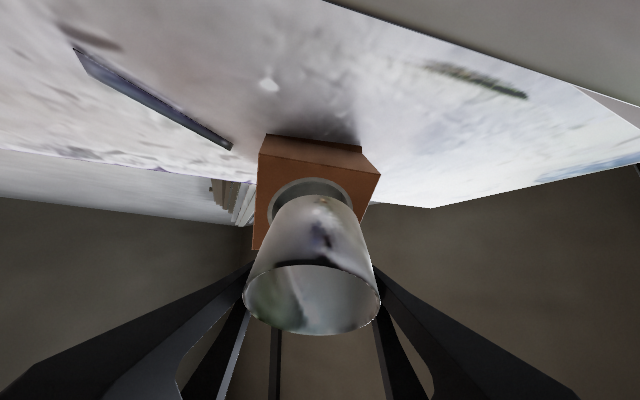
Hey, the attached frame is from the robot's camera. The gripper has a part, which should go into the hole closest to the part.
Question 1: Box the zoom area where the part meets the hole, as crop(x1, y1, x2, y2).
crop(160, 100, 420, 360)
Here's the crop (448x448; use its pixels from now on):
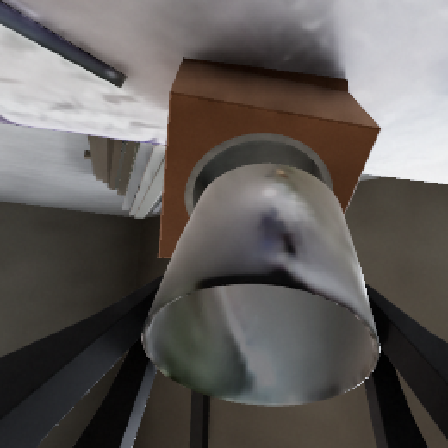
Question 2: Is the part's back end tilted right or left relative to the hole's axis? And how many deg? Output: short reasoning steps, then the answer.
Leading end at (270, 221)
50 mm back along its center line: (262, 347)
If it were straight, that would be at (290, 341)
The difference has a component of 29.2 px left
At about 3.63 px/mm, that's 29.2 / 3.63 = 8.0 mm
Its back end leans asin(8.0 / 50) = 9° that way, so its leading end points right
Final answer: 9° left
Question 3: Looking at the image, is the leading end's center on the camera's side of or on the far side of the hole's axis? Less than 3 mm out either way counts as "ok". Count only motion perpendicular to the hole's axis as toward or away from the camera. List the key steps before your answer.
Leading end at (270, 221), hole at (261, 200)
Gap along the axis ≈ 32.6 mm
Pushed straight in, it lands at (262, 177)
Its miss has a component of 22.7 px towards the camera
Scale that way ≈ 1.65 px/mm
Offset = 22.7 / 1.65 = 13.8 mm
Final answer: camera's side
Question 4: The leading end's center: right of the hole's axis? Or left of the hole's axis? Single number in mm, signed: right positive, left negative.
2.4
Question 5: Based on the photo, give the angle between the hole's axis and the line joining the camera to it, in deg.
38
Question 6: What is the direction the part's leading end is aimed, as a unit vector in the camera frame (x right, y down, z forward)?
[0.03, -0.58, 0.82]
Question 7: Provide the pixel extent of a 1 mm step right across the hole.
2.0
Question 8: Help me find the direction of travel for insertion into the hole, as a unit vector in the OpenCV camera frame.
[-0.13, -0.54, 0.83]
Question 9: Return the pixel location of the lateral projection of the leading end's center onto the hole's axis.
(268, 247)
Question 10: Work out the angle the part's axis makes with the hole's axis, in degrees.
9
